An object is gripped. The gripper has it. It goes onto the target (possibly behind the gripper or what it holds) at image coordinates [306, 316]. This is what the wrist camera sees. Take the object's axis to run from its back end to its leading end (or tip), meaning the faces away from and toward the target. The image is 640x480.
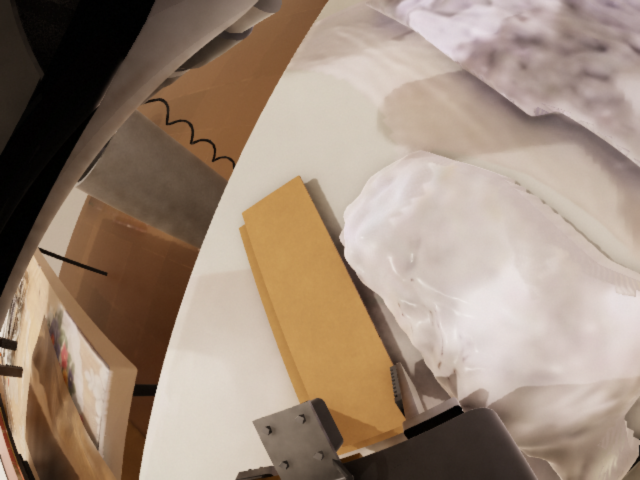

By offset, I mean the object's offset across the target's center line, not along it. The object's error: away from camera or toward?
Toward the camera.

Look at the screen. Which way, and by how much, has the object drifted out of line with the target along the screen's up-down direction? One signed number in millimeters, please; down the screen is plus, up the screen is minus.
-12.4 mm

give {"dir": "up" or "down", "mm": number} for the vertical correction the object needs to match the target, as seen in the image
{"dir": "down", "mm": 12.4}

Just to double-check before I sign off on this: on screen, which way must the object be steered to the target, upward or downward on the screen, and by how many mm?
Downward, 12.4 mm
